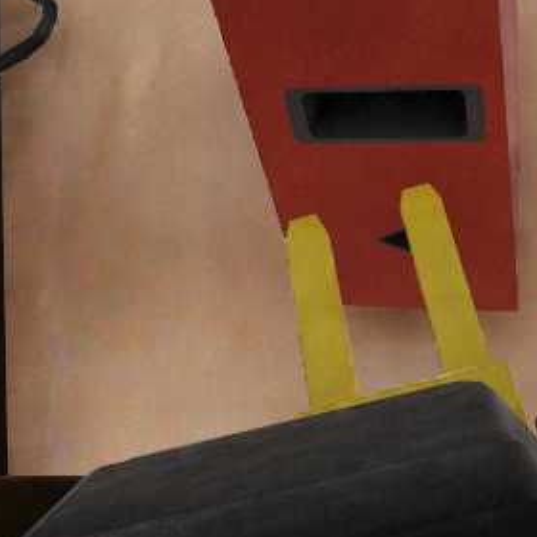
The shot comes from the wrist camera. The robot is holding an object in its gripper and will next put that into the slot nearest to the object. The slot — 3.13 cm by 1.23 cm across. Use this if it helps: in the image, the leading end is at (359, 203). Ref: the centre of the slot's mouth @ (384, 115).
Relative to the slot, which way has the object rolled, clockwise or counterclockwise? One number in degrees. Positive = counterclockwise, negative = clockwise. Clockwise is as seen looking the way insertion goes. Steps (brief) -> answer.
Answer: Across its leading end, its midline runs from (288, 223) to (431, 184)
Matched to the slot, that would run from (287, 220) to (431, 186)
So it's rolled about 3° counterclockwise
=> +3
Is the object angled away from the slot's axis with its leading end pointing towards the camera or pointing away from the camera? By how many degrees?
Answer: 4° towards
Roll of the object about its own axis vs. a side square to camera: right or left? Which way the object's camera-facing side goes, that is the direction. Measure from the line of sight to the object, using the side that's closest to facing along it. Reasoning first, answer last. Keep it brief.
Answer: Across its leading end, its midline runs from (288, 223) to (431, 184)
Square to the camera, that would run from (287, 220) to (432, 187)
So it's rolled about 4° left
=> left
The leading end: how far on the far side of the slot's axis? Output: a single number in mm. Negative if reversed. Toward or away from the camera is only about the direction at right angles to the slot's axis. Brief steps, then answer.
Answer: Leading end at (359, 203), slot at (384, 115)
Gap along the axis ≈ 27.3 mm
Pushed straight in, it lands at (378, 92)
Its miss has a component of 21.5 px towards the camera
Scale that way ≈ 3.81 px/mm
Offset = 21.5 / 3.81 = 5.6 mm
=> -5.6
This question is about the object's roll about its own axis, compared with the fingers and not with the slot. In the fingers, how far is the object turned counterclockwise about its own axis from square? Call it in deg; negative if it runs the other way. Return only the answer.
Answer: +1
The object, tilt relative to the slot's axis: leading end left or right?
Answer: left
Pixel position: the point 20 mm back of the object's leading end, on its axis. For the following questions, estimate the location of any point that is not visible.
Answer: (384, 313)
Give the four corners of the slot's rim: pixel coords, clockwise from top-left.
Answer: (299, 93), (463, 89), (468, 137), (311, 138)
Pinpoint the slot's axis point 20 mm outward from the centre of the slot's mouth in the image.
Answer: (371, 194)
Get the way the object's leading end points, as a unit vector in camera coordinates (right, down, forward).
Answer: [-0.16, -0.70, 0.70]
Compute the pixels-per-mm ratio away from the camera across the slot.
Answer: 3.7
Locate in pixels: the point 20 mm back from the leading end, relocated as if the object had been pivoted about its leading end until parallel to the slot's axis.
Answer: (341, 307)
